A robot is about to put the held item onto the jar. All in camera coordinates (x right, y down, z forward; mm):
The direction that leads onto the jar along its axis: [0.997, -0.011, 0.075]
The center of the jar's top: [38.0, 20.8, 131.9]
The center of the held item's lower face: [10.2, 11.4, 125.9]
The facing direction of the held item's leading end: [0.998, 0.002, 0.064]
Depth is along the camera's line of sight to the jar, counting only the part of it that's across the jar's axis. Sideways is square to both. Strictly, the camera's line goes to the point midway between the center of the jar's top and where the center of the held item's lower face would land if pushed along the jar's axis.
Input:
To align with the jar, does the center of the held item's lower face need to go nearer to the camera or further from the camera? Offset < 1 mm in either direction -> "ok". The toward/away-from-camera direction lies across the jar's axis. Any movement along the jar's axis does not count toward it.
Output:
Further

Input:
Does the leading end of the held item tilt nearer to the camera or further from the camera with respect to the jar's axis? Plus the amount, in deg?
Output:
1° nearer

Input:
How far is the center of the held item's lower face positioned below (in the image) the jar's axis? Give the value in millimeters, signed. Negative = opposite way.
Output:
-9.2

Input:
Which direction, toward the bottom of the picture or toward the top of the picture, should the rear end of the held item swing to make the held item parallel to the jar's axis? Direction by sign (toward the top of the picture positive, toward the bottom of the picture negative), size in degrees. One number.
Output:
-1
